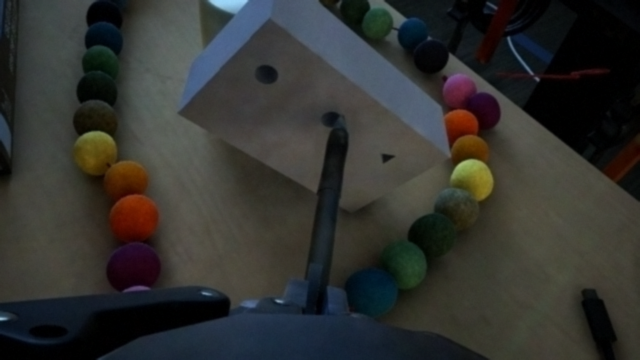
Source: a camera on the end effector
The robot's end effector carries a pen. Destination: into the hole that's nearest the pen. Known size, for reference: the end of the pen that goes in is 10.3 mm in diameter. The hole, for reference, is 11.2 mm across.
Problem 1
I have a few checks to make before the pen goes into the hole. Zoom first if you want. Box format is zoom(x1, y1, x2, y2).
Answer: zoom(280, 70, 420, 210)
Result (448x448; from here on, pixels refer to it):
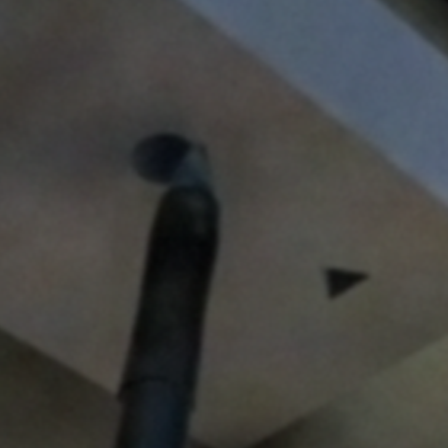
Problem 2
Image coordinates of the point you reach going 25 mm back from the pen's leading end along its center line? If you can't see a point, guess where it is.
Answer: [180, 266]
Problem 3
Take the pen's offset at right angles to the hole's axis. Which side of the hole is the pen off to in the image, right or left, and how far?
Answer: Right, 5.3 mm
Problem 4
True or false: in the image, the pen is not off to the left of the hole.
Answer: True
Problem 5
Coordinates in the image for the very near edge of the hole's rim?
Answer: [164, 133]
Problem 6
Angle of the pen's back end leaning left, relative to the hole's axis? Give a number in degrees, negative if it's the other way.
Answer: 6
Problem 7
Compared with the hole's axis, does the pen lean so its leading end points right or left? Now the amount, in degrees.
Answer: 6° right
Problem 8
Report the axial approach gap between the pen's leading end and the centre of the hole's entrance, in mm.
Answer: 5.9
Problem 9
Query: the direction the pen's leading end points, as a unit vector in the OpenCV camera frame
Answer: [0.13, -0.77, 0.63]
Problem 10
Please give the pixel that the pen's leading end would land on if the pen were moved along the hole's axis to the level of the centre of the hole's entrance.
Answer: [198, 120]
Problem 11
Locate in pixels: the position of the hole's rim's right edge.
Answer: [200, 159]
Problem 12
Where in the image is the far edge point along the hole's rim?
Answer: [165, 184]
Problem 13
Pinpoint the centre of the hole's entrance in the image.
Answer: [164, 159]
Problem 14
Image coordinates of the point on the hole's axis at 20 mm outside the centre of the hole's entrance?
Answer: [163, 252]
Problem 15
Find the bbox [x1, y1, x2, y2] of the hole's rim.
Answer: [130, 134, 199, 184]
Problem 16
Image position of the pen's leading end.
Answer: [199, 146]
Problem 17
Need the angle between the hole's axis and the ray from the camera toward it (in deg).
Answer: 45
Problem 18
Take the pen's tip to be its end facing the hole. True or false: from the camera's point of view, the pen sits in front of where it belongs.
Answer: True
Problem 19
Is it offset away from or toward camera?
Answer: Toward
